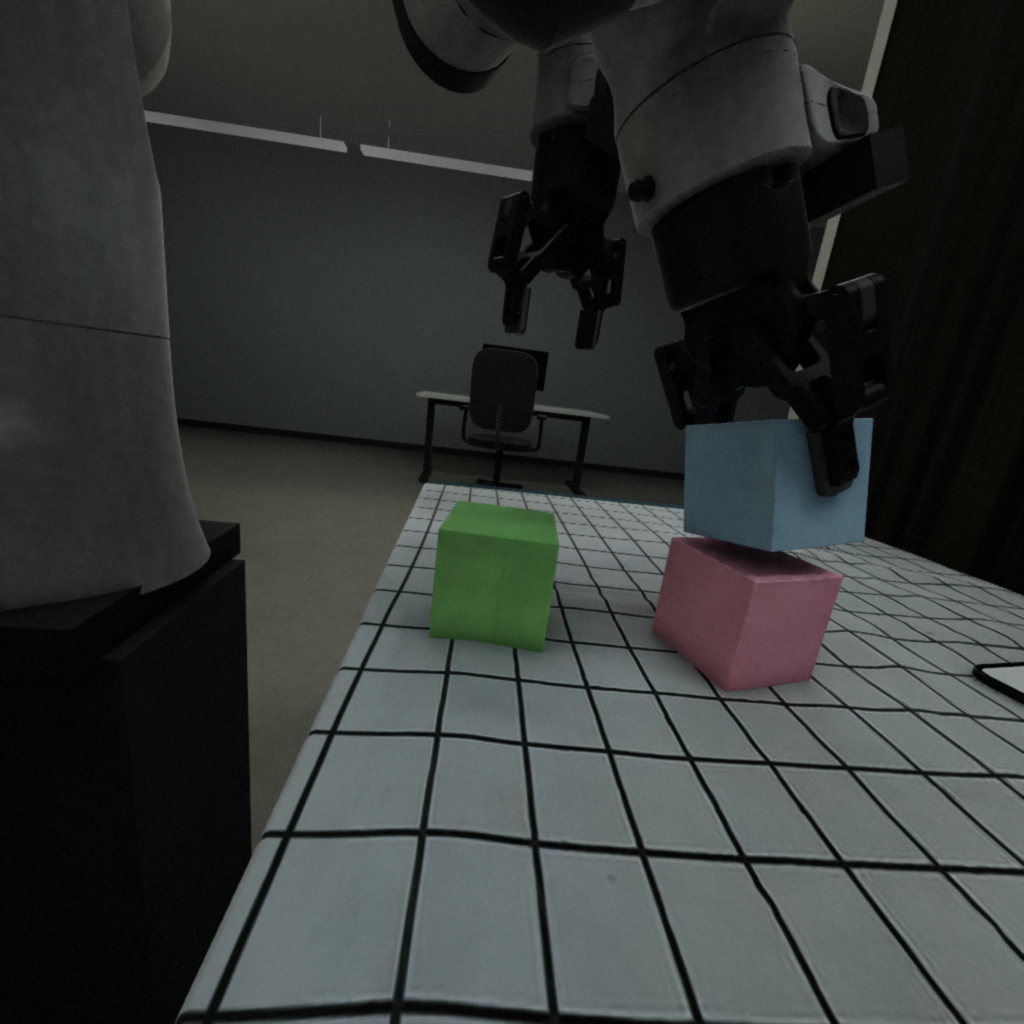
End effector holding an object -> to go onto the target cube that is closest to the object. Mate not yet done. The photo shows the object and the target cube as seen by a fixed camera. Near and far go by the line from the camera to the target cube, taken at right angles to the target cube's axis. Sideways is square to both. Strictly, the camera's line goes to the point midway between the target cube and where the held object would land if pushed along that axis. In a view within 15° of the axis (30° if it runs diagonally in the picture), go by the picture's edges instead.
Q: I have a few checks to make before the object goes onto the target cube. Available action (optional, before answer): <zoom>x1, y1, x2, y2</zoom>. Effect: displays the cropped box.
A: <zoom>580, 360, 890, 670</zoom>
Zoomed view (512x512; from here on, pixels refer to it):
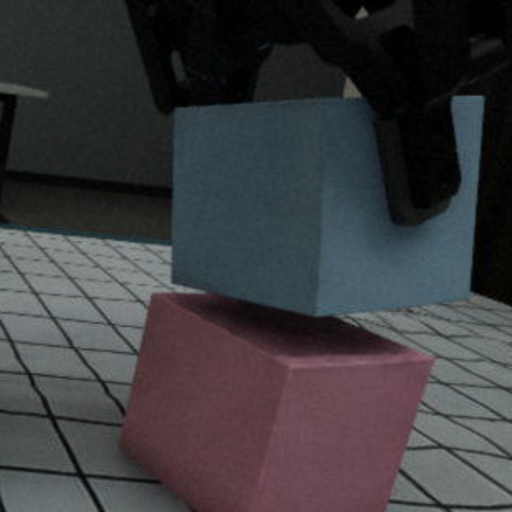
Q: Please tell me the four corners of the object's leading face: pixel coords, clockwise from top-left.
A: x=170, y=285, x=305, y=270, x=471, y=299, x=317, y=321
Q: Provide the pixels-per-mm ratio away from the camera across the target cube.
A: 0.7
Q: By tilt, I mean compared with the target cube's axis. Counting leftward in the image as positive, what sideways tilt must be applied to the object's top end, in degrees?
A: -11°
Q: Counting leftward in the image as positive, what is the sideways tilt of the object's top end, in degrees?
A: 11°
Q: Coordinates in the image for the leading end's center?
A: x=310, y=292
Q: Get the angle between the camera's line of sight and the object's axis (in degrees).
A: 79
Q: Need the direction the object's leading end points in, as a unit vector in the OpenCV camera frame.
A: [0.03, 0.99, 0.14]
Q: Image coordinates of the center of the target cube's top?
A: x=284, y=323
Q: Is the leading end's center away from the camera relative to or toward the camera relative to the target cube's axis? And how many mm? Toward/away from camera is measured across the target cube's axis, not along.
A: Unclear from this view: probably between 3.0 mm toward and 9.0 mm away. A closer look or another angle would help.
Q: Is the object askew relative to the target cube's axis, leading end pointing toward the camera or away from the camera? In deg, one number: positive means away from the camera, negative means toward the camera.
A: -1
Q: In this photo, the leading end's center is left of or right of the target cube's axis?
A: Right
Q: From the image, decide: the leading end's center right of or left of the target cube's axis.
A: Right
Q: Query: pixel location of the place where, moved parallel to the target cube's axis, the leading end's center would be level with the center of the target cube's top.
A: x=301, y=323
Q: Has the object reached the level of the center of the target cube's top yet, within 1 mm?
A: No
